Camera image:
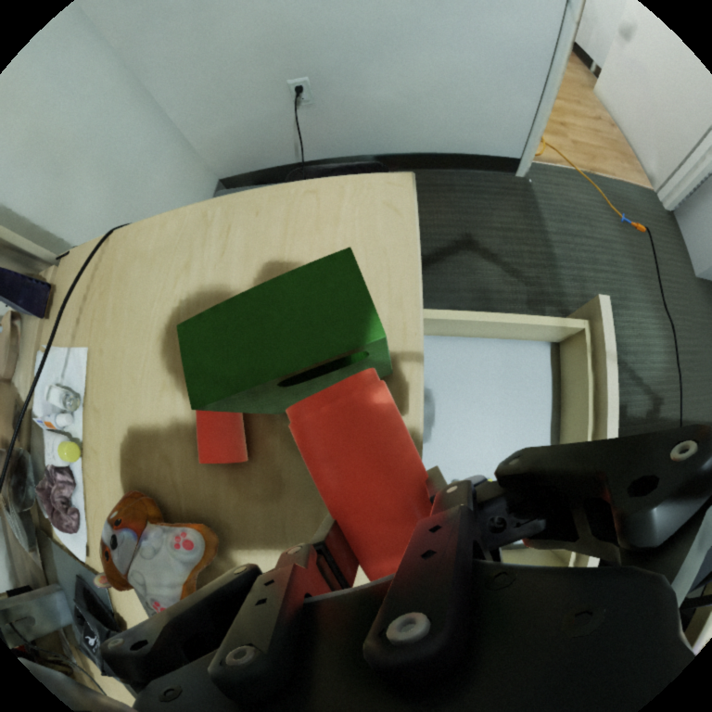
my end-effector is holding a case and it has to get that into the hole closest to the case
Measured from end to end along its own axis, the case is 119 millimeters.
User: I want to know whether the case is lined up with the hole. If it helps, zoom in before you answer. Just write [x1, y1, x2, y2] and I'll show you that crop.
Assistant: [150, 250, 450, 550]
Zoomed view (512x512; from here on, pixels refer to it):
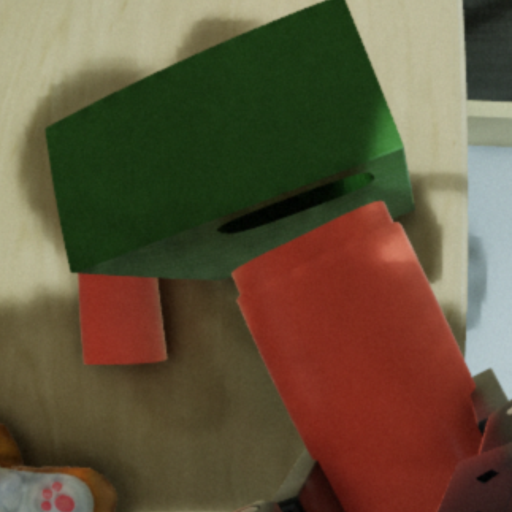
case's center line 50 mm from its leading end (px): (398, 429)
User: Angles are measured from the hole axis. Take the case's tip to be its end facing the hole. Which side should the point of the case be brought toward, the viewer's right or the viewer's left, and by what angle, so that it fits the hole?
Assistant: The viewer's right, 6°
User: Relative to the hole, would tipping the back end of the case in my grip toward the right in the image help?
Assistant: No
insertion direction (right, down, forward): [-0.33, -0.92, 0.22]
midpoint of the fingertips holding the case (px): (414, 445)
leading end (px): (308, 239)
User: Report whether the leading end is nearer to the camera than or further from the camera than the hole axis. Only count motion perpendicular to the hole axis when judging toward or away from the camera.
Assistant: nearer
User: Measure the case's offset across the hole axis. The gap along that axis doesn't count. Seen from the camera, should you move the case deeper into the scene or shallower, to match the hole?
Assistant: Deeper
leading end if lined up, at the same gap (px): (309, 245)
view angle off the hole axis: 78°
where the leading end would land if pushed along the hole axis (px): (293, 195)
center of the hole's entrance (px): (295, 205)
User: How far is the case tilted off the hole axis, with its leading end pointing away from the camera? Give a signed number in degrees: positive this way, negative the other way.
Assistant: 2
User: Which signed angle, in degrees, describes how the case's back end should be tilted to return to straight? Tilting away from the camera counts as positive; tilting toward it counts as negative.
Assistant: +2°
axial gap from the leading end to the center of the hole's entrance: 11.3 mm
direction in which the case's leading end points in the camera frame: [-0.42, -0.87, 0.24]
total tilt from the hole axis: 6°
